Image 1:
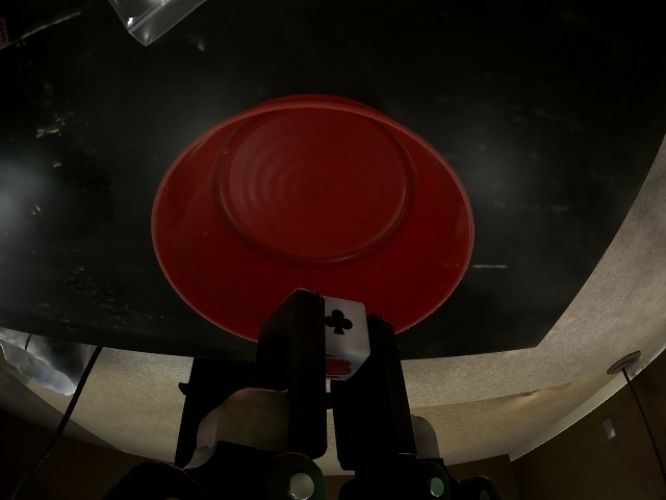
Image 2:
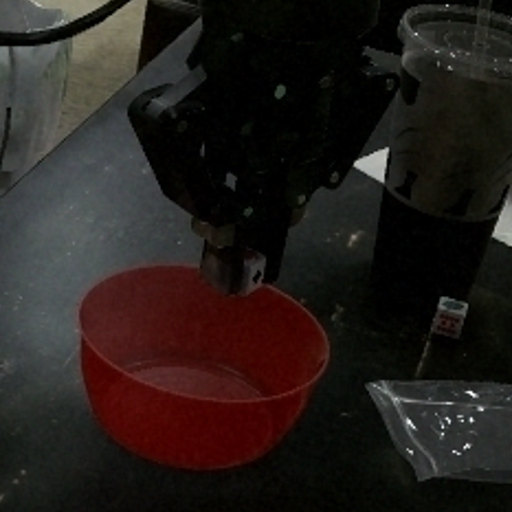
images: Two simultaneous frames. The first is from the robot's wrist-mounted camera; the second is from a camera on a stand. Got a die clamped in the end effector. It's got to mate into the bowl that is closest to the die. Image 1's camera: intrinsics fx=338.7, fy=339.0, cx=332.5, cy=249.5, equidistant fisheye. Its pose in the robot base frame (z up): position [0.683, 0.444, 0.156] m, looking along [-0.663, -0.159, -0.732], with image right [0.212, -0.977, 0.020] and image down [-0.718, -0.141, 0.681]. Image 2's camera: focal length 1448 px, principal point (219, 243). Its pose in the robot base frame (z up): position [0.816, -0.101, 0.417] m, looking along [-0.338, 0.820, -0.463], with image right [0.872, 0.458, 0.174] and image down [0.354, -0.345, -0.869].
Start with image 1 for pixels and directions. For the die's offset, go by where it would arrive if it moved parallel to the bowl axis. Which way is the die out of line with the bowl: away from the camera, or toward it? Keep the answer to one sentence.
It is out of line toward the camera.
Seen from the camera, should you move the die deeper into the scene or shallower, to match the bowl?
Deeper
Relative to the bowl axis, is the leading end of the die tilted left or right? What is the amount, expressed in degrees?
Left, 0.7°
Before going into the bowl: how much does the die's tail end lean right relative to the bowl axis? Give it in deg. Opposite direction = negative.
+0.7
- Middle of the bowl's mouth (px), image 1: (310, 267)
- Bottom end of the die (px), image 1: (327, 314)
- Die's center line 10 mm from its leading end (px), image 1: (328, 346)
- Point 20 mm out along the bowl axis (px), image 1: (309, 312)
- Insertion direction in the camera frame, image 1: [-0.02, -0.68, 0.73]
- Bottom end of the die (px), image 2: (239, 284)
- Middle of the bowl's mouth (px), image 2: (204, 327)
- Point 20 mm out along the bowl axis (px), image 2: (211, 290)
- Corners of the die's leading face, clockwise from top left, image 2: (214, 283), (233, 271), (263, 285), (244, 298)
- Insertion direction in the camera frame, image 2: [-0.17, 0.87, 0.46]
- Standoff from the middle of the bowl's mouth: 30 mm
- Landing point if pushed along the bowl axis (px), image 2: (227, 341)
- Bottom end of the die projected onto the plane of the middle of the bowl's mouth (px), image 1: (326, 239)
